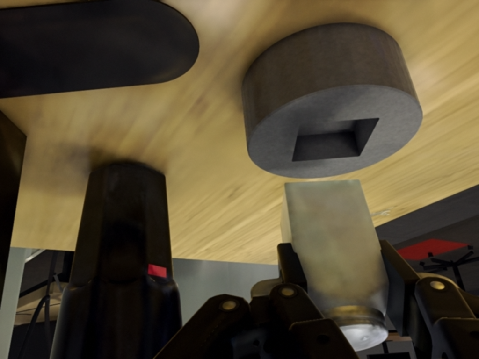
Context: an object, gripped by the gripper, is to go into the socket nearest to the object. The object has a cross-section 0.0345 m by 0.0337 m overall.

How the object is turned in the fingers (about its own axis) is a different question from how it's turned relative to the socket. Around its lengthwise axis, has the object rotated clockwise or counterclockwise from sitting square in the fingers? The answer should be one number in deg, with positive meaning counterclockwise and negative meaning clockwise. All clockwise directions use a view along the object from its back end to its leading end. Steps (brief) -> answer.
Across its leading end, its midline runs from (281, 204) to (352, 201)
Square in the fingers, that would run from (281, 205) to (352, 200)
So it's rolled about 2° clockwise
Answer: -2

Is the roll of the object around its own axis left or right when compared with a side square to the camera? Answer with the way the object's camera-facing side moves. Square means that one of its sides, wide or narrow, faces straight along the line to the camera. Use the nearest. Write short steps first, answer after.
Across its leading end, its midline runs from (281, 204) to (352, 201)
Square to the camera, that would run from (282, 209) to (353, 195)
So it's rolled about 14° right
Answer: right

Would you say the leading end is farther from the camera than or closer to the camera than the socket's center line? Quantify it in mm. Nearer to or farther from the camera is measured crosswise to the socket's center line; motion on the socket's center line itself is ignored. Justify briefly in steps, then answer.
Leading end at (317, 202), socket at (332, 141)
Gap along the axis ≈ 25.0 mm
Pushed straight in, it lands at (309, 157)
Its miss has a component of 11.3 px farther from the camera
Scale that way ≈ 0.95 px/mm
Offset = 11.3 / 0.95 = 11.9 mm
Answer: 11.9 mm farther

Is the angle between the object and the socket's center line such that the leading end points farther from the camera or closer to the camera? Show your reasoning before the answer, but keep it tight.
If it were straight, the object would be seen about 69° from end-on
It's seen about 54° from end-on
Its back end leans 69 - 54 = 15° closer to the camera, so its leading end points farther from the camera
Answer: farther

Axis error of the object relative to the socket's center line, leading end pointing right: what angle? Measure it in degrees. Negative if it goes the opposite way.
-2

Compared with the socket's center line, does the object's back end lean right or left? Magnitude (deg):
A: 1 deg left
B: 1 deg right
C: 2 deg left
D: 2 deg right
D

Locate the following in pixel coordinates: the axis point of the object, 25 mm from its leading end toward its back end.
(326, 247)

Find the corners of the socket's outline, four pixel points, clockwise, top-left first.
(299, 124), (380, 117), (359, 156), (291, 161)

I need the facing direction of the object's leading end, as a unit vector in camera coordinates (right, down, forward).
[-0.04, -0.76, 0.65]

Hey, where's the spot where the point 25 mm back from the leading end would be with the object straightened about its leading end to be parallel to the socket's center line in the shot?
(326, 253)
